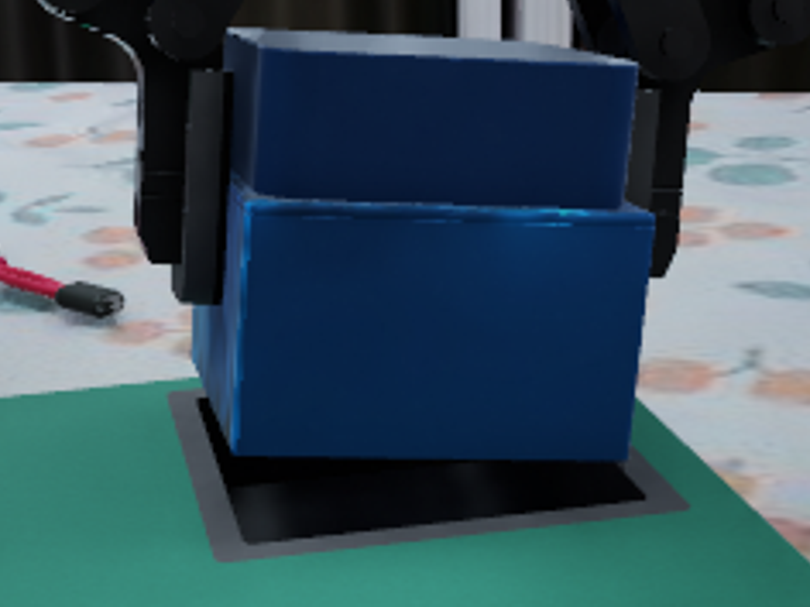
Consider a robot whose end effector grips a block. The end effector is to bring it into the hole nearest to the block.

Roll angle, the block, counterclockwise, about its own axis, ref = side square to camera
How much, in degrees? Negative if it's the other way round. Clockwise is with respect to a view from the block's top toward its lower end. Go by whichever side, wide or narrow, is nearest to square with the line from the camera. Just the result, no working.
14
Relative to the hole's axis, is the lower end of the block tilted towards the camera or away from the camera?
towards
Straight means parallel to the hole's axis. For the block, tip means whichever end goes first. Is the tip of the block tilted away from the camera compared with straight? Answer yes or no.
no
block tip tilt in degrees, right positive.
-6
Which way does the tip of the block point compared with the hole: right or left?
Left
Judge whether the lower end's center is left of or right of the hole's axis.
left
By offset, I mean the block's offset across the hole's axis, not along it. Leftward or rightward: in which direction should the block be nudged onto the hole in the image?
Rightward
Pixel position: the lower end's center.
(389, 403)
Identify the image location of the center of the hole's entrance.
(400, 444)
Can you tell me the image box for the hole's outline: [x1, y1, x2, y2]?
[195, 364, 650, 545]
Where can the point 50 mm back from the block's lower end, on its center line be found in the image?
(412, 110)
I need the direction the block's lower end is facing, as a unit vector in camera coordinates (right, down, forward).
[-0.05, 0.97, 0.23]
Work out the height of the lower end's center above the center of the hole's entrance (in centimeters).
0.7 cm
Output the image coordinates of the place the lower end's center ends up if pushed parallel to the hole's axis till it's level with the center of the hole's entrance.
(390, 439)
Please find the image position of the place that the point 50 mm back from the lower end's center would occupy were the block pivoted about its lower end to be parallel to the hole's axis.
(381, 115)
